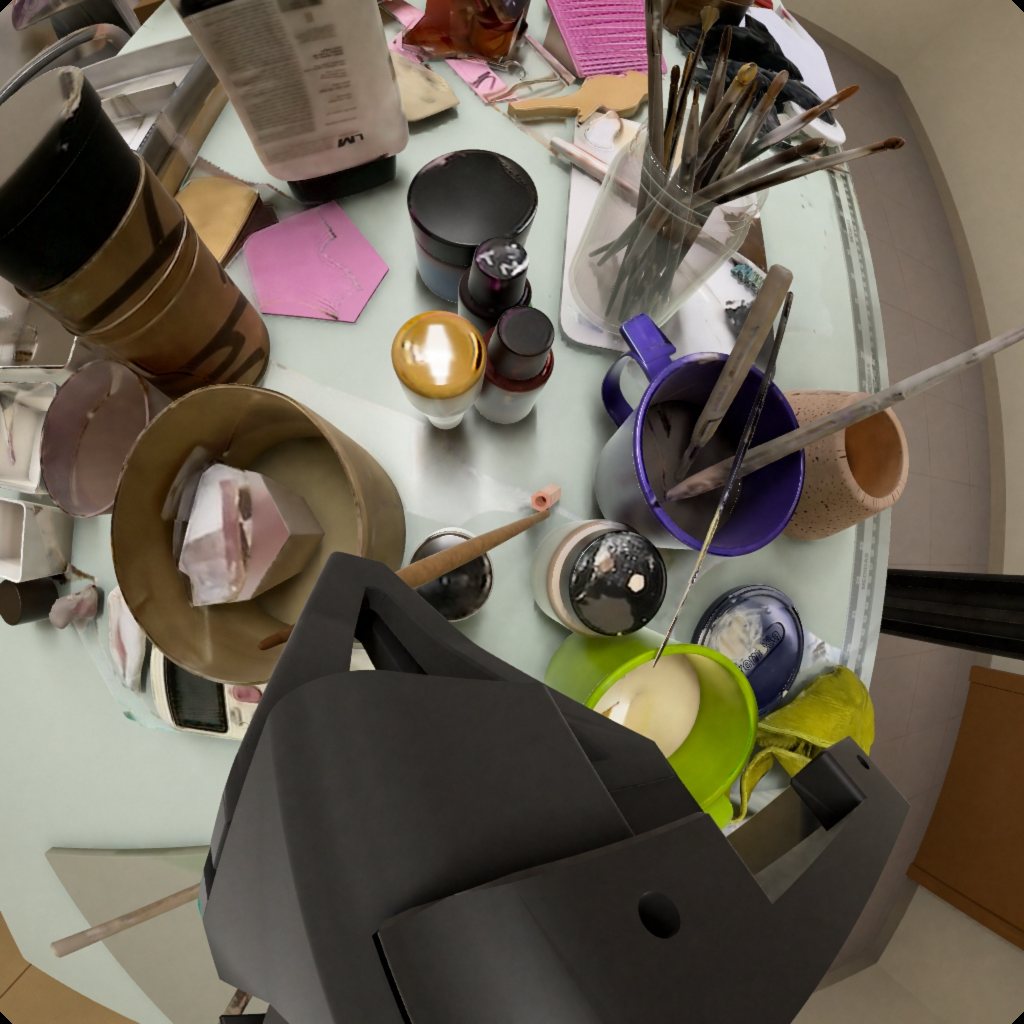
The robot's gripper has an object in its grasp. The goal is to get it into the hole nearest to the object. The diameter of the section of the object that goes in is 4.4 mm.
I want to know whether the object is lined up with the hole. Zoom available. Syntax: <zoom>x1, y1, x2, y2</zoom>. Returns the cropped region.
<zoom>490, 460, 590, 560</zoom>
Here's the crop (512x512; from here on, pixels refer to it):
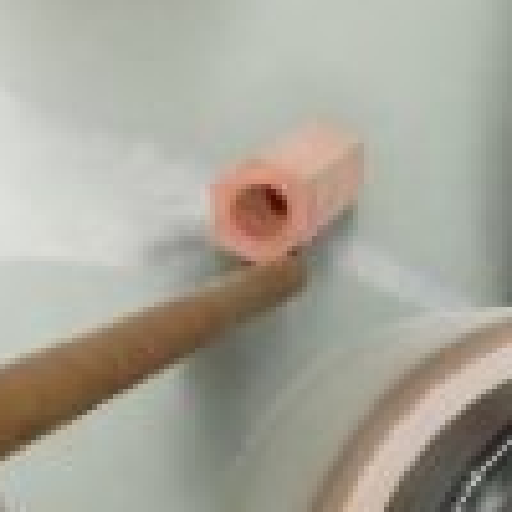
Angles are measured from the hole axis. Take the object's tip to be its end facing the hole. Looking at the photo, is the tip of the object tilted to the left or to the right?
To the right.
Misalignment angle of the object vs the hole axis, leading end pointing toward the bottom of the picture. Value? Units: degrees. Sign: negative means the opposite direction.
-1
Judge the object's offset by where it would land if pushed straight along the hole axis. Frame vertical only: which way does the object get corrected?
Toward the top
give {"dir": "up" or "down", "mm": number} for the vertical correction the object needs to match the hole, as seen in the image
{"dir": "up", "mm": 5.3}
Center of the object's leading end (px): (294, 273)
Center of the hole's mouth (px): (259, 212)
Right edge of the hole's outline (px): (288, 212)
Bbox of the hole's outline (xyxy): [231, 183, 288, 240]
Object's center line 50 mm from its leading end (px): (81, 372)
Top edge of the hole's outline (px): (260, 183)
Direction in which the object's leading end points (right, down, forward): [0.38, -0.14, 0.92]
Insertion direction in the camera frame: [0.22, -0.14, 0.96]
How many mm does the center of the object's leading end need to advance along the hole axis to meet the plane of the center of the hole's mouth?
Can't tell exactly when looking along the axis: about 0 to 8 mm. A look from the side would help.
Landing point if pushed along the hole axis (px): (296, 271)
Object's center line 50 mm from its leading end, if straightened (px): (187, 372)
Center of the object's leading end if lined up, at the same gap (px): (257, 213)
